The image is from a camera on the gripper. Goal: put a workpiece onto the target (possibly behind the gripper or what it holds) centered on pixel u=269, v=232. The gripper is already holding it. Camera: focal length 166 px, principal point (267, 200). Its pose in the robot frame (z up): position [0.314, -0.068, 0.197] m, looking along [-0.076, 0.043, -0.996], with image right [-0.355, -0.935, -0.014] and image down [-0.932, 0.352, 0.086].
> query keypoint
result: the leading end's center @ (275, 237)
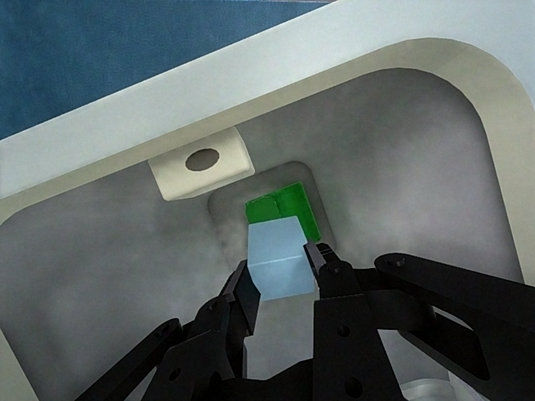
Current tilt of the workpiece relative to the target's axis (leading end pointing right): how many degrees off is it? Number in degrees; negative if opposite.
-4
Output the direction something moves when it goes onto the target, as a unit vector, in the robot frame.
[0.00, 0.00, -1.00]
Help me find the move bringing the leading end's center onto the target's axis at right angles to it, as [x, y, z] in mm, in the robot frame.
[1.2, 4.7, 0.0]
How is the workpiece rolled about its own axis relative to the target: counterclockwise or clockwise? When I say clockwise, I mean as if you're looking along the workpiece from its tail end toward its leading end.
Clockwise
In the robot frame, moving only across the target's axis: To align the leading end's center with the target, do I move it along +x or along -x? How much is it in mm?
+x, 1 mm
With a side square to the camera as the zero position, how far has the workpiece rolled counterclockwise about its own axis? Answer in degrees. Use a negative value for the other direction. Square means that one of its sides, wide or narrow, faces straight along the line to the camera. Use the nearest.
0
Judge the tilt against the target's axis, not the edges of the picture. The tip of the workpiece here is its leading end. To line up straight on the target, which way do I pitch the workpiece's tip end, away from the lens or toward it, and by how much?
Away from the lens, 25°
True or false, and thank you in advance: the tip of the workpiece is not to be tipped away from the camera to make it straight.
False
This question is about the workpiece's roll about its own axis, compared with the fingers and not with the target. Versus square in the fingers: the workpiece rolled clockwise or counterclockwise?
Clockwise
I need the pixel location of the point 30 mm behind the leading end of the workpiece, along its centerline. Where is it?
(281, 270)
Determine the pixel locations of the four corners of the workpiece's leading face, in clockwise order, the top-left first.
(248, 224), (296, 215), (300, 249), (257, 257)
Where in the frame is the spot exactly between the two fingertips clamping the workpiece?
(280, 267)
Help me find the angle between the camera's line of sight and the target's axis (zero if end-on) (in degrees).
16 degrees
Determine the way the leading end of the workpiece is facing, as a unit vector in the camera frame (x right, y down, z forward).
[-0.08, -0.49, 0.87]
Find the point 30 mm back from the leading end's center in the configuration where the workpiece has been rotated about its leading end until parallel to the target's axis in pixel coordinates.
(277, 252)
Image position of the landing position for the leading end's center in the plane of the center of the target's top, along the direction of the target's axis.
(275, 231)
